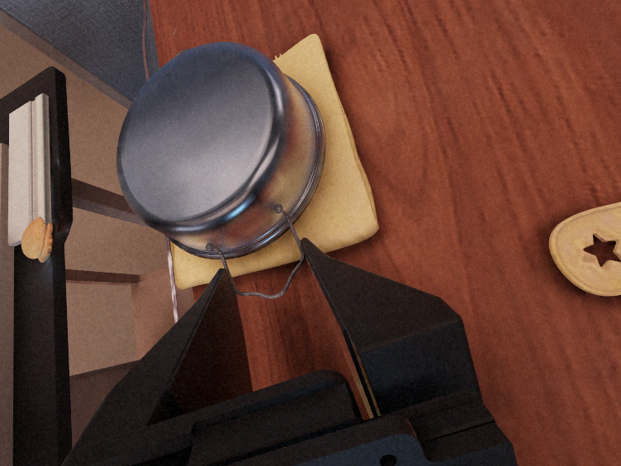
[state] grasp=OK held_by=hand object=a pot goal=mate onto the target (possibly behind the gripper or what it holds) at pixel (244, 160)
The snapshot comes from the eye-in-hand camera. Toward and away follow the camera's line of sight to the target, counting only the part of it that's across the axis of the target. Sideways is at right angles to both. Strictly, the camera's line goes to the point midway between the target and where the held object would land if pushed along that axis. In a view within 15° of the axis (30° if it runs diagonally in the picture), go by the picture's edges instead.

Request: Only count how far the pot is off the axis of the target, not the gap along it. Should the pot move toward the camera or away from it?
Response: toward
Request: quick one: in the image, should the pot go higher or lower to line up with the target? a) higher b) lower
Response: a
